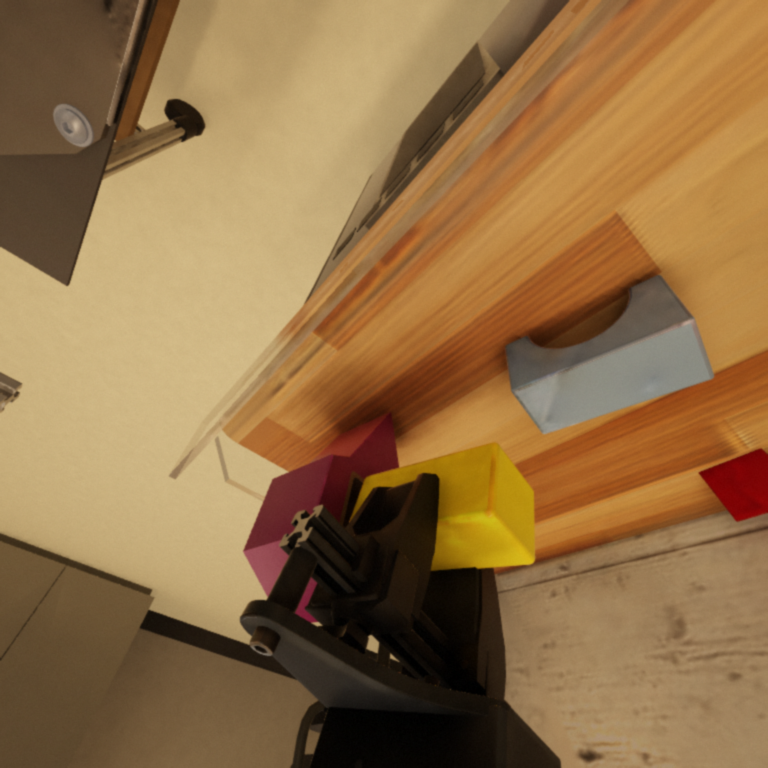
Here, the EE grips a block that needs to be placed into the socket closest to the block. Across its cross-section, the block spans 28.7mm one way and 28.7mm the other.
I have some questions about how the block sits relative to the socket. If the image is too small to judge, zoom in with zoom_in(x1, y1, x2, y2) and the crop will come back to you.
zoom_in(280, 400, 540, 660)
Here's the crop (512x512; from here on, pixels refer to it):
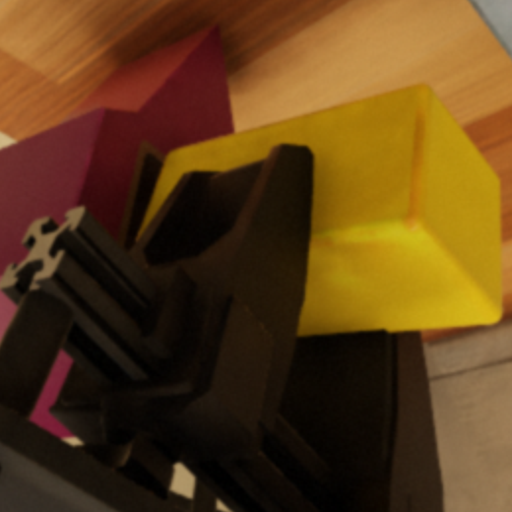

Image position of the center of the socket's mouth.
[179, 249]

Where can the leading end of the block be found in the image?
[188, 246]

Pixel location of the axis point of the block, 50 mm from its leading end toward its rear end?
[408, 207]

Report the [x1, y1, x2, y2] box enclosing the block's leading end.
[120, 148, 243, 349]

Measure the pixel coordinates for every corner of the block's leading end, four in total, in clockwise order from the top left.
[165, 148], [243, 225], [212, 349], [120, 272]

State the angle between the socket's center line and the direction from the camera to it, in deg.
51.9 deg

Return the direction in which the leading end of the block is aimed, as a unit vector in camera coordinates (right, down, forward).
[-0.76, 0.33, 0.56]

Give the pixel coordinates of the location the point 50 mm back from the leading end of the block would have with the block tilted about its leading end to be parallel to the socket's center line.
[408, 185]

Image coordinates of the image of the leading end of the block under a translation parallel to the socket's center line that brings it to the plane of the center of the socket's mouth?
[179, 248]

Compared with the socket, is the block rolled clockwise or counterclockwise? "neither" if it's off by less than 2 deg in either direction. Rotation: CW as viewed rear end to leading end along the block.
clockwise

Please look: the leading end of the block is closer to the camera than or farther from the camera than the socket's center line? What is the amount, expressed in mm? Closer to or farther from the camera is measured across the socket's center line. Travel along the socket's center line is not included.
0 mm

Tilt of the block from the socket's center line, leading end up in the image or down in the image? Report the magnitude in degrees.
up, 4.0 deg

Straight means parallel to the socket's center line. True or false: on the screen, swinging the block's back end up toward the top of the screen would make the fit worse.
False

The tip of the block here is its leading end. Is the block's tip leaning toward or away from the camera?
It's leaning away from the camera.

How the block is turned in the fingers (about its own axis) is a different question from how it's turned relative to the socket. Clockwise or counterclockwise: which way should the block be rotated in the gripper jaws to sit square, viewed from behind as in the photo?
Clockwise
